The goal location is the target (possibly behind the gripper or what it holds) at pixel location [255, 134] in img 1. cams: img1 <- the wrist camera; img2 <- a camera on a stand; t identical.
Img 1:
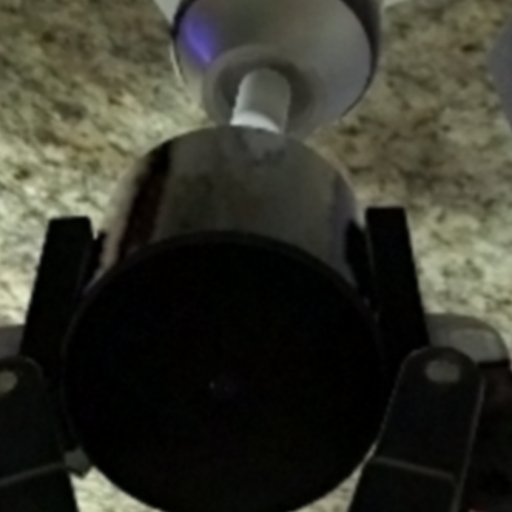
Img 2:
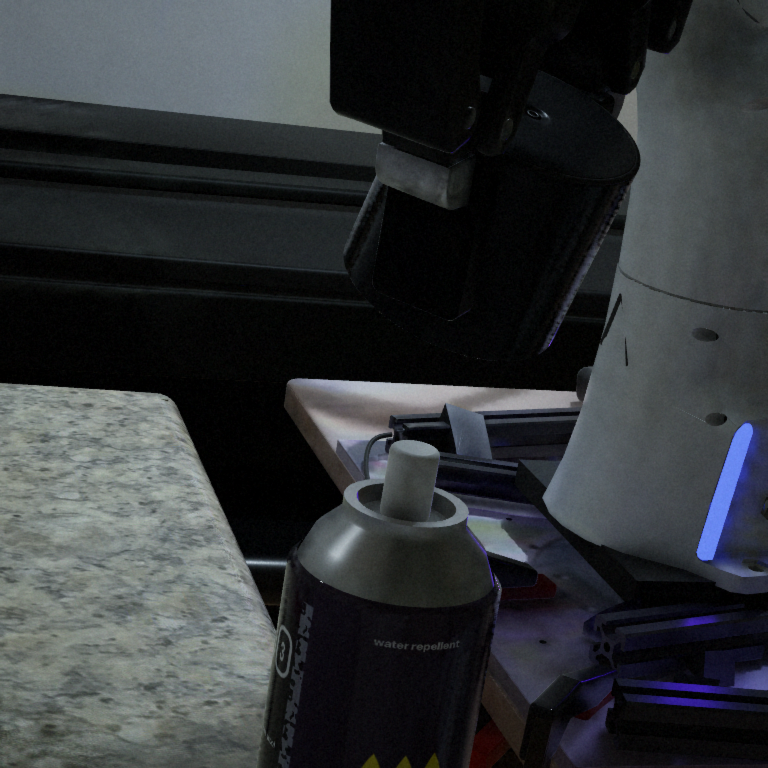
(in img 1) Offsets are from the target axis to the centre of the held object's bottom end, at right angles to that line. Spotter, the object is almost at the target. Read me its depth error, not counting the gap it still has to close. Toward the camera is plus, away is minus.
+3 mm
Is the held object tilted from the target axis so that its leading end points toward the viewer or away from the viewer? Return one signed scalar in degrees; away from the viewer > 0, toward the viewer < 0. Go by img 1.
20
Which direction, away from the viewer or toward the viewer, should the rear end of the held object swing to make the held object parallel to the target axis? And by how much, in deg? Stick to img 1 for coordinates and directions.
away, 20°
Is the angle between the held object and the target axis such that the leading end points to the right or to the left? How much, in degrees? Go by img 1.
left, 3°
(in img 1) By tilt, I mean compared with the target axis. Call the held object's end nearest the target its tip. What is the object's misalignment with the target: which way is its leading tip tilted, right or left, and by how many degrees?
Left, 3 degrees
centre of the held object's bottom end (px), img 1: [233, 251]
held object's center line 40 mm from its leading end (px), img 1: [225, 361]
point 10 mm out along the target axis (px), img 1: [249, 163]
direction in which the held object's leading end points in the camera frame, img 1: [0.04, -0.32, 0.95]
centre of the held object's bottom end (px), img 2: [450, 289]
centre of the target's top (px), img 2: [415, 447]
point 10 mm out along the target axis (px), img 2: [422, 407]
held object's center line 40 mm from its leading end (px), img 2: [519, 143]
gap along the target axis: 39 mm
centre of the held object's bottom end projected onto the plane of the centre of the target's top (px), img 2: [422, 451]
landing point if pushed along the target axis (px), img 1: [260, 126]
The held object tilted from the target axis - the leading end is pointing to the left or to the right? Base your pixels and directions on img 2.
left
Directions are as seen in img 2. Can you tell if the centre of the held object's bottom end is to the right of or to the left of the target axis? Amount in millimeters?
right, 2 mm
